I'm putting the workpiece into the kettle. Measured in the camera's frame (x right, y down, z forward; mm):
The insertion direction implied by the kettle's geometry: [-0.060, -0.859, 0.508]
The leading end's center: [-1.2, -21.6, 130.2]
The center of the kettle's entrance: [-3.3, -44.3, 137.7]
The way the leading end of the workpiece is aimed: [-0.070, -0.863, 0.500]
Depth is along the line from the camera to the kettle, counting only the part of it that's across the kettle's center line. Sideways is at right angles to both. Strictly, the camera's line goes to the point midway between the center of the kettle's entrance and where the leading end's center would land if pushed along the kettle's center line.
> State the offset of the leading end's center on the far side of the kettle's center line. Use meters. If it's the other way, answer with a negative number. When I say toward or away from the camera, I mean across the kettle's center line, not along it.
0.005
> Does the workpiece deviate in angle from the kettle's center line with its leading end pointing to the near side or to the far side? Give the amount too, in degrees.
1 degree to the near side
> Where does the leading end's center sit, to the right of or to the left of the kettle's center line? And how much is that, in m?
0.001 m right
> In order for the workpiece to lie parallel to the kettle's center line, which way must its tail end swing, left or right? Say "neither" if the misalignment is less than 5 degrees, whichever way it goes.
neither
